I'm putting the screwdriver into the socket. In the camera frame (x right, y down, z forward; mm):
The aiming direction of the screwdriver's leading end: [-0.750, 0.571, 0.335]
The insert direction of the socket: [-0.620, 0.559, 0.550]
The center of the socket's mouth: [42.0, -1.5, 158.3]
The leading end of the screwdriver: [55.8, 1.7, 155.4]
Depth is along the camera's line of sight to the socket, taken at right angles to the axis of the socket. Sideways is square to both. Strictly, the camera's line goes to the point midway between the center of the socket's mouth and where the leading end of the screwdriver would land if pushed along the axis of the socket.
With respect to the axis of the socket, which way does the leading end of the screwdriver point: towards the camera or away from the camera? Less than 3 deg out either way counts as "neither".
towards
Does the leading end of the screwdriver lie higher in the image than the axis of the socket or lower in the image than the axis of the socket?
lower
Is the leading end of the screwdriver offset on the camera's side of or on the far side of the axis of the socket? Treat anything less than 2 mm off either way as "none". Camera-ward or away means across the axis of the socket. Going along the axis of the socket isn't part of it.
far side
